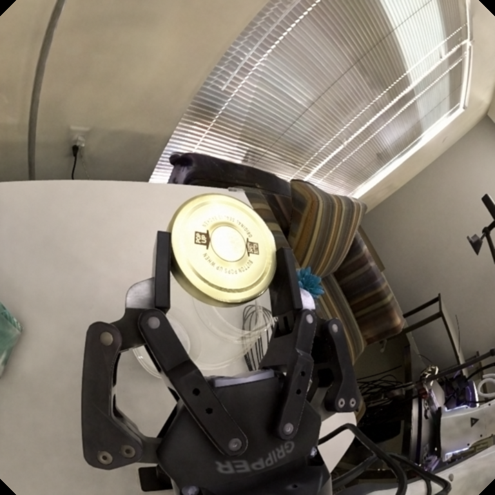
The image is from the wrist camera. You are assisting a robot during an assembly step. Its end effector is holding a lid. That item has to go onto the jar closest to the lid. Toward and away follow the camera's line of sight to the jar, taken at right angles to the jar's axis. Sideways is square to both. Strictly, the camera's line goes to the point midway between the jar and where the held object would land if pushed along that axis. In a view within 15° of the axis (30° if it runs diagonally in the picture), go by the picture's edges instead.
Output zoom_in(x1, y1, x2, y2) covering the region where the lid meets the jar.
zoom_in(110, 170, 340, 400)
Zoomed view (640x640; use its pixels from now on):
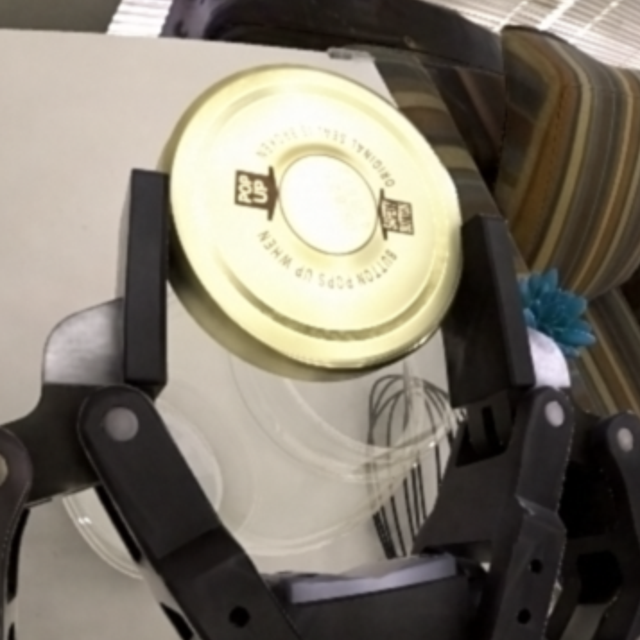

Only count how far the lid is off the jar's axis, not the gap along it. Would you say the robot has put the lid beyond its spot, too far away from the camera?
No

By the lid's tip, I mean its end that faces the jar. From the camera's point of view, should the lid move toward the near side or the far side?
Toward the far side.

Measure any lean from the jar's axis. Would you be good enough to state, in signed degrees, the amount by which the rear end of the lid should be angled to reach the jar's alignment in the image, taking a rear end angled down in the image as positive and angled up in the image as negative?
-2.7°

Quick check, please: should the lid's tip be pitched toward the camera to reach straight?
Yes

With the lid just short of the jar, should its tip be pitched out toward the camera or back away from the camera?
Out toward the camera

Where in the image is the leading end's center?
[309, 221]

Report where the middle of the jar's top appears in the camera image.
[374, 335]

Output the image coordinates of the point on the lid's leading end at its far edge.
[406, 156]

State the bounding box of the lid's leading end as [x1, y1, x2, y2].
[149, 85, 442, 383]

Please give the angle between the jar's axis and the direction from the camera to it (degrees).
44.1

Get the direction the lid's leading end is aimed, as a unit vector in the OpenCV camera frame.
[-0.50, 0.39, 0.77]

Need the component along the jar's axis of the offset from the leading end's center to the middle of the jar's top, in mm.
13.5

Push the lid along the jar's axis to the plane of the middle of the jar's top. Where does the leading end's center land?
[278, 252]

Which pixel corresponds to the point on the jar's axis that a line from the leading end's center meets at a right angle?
[411, 311]

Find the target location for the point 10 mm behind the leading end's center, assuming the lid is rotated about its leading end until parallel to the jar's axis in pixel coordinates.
[335, 196]

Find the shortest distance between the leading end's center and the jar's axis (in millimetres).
28.8
